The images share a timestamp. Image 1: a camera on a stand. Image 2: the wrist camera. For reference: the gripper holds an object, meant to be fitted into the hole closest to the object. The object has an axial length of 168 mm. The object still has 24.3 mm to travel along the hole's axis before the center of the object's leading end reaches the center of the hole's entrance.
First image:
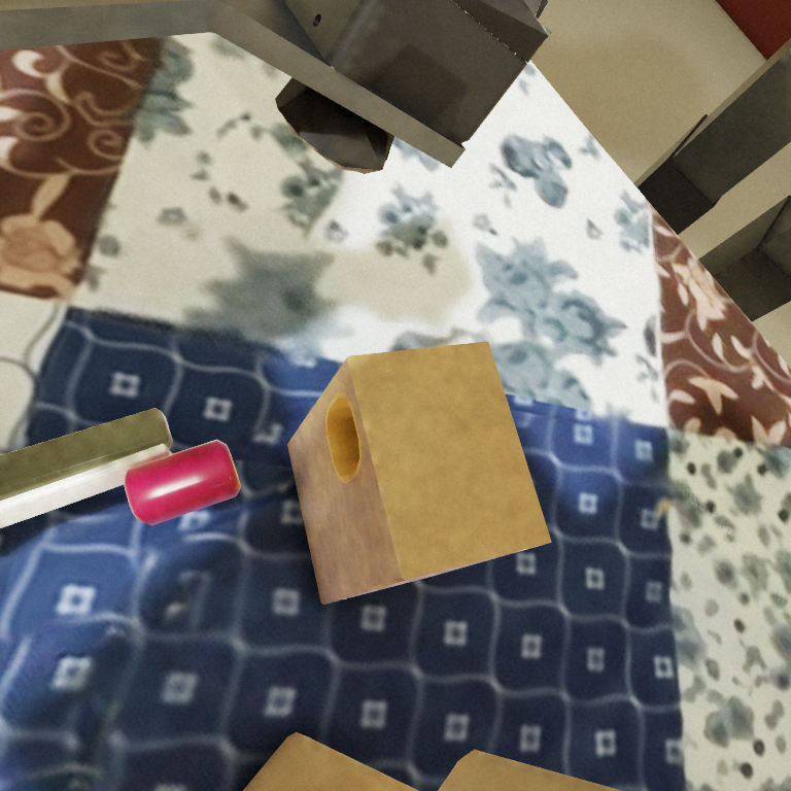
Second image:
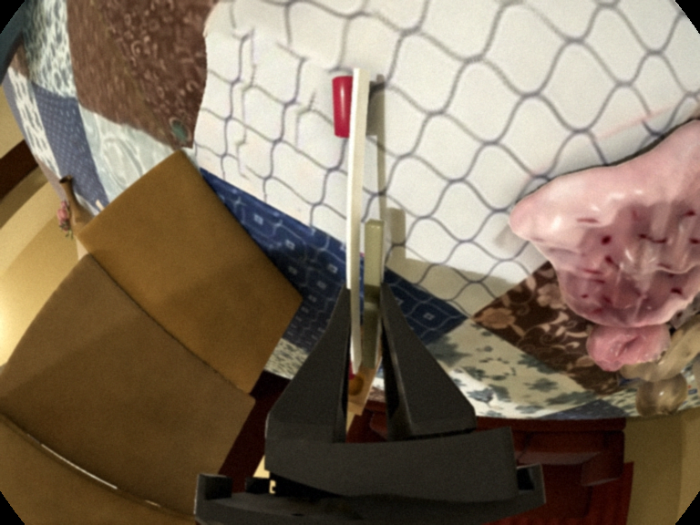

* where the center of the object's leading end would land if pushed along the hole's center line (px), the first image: [346, 447]
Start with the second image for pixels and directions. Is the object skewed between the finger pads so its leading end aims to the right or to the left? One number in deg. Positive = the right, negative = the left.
-1
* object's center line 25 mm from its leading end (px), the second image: [348, 349]
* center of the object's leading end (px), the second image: [348, 372]
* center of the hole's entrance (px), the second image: [352, 382]
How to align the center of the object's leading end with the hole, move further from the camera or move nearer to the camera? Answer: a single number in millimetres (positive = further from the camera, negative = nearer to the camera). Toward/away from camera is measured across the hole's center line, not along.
0.4
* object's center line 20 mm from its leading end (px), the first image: [134, 498]
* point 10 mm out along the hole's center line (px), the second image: [352, 378]
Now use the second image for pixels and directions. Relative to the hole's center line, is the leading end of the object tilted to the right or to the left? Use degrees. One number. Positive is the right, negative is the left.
1
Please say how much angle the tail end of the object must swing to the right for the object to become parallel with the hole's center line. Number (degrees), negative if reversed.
1
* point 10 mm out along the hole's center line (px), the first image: [298, 445]
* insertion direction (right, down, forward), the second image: [-0.01, 0.66, 0.75]
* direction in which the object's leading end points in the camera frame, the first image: [0.93, -0.29, 0.22]
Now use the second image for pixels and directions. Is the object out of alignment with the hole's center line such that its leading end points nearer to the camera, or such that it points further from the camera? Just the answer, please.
nearer
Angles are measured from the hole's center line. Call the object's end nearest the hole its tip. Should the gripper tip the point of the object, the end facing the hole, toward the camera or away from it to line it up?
Away from it
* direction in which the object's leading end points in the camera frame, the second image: [0.01, 0.83, 0.56]
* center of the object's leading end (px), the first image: [234, 466]
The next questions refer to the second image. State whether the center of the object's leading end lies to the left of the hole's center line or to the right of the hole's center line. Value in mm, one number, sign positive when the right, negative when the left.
-2.8
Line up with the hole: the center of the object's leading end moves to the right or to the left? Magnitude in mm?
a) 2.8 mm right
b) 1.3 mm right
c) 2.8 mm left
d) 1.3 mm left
a
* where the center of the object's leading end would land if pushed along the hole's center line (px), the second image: [348, 383]
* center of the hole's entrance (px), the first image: [342, 438]
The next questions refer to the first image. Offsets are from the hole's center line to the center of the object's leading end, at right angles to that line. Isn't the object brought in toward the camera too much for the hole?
Yes
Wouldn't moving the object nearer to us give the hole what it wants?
No
